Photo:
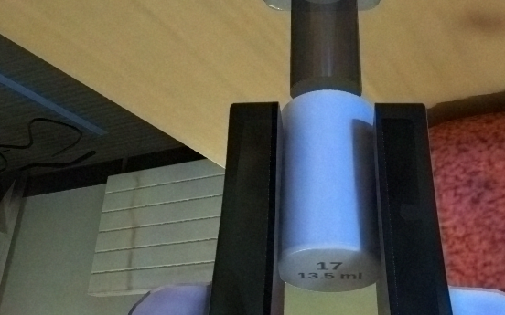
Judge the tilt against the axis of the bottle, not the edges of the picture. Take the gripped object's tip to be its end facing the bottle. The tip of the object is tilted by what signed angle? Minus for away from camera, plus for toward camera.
-13°

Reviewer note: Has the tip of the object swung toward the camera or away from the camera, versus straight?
The tip has swung 13° away from the camera.
